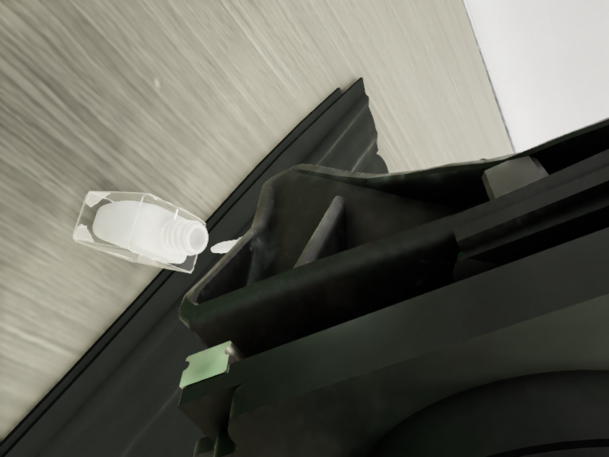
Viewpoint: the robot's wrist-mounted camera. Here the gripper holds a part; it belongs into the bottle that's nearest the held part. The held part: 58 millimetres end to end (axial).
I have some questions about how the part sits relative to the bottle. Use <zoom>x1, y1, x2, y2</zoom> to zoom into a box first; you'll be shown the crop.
<zoom>160, 190, 260, 290</zoom>
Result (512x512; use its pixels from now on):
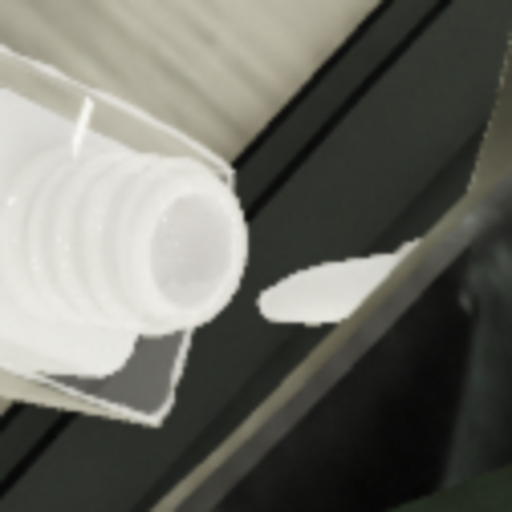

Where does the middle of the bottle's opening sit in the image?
[193, 249]

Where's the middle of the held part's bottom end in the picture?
[271, 305]

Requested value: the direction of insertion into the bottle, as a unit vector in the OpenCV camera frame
[-0.82, -0.08, 0.57]

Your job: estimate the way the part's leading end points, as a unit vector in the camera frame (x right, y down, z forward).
[-0.84, 0.18, 0.52]

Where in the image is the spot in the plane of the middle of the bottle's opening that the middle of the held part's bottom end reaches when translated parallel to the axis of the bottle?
[223, 298]

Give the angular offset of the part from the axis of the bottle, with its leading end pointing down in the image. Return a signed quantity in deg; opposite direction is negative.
15

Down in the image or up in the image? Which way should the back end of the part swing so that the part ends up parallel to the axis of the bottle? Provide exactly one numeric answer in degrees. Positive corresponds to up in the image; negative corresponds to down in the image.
-15

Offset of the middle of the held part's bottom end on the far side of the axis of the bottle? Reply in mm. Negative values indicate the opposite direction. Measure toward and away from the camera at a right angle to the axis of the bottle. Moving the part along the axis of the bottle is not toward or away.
3

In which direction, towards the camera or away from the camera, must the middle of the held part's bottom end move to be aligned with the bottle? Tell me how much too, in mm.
towards, 3 mm

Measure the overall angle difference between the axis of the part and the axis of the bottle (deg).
15 degrees
